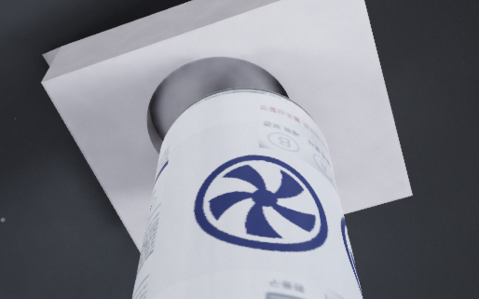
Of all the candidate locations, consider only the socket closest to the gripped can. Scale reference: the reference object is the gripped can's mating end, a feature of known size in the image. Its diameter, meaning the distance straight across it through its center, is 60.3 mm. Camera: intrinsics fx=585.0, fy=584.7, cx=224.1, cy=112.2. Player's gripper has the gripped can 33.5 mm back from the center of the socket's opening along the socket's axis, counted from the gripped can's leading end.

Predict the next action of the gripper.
Shift the gripped can 0.88 cm to the left and 0.57 cm away from the viewer. Then push it straight in.
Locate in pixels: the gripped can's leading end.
[244, 156]
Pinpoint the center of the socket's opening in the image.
[220, 123]
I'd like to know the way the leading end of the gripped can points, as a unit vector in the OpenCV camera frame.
[0.02, -0.52, 0.85]
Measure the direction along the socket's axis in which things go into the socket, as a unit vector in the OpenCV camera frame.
[-0.01, -0.50, 0.86]
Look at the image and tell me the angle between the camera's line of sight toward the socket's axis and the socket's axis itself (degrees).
31
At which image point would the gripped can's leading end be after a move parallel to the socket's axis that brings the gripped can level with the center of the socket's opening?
[240, 110]
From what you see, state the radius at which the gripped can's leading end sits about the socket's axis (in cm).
1.05
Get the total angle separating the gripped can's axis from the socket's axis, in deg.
2
